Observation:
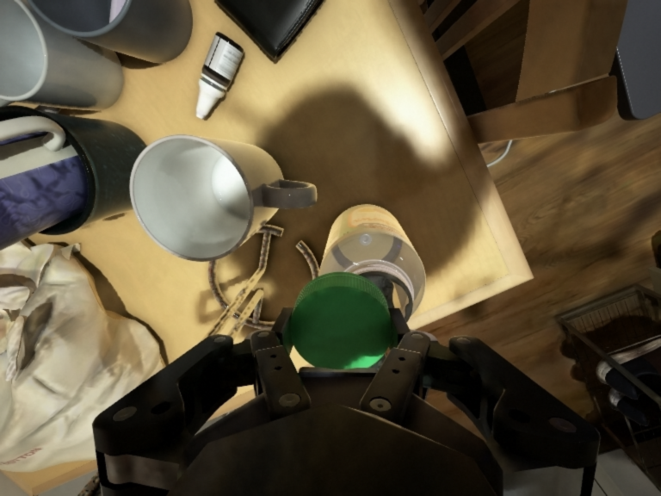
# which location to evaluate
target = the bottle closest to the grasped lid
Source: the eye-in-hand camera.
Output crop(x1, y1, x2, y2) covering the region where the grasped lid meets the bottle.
crop(250, 200, 500, 450)
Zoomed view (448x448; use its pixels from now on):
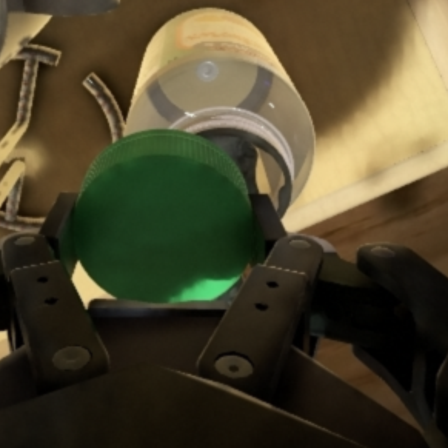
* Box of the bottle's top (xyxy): [155, 127, 292, 248]
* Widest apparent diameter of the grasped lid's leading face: 168 px
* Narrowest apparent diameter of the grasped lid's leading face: 146 px
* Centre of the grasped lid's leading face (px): (163, 205)
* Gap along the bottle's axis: 6 mm
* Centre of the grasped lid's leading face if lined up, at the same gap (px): (224, 199)
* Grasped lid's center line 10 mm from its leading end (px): (163, 221)
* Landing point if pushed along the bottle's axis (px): (164, 196)
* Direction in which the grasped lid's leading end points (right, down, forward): [0.06, -0.33, 0.94]

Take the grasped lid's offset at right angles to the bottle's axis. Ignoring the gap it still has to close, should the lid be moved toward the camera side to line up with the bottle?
Yes
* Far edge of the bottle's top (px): (223, 249)
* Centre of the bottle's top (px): (223, 190)
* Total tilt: 1 degree
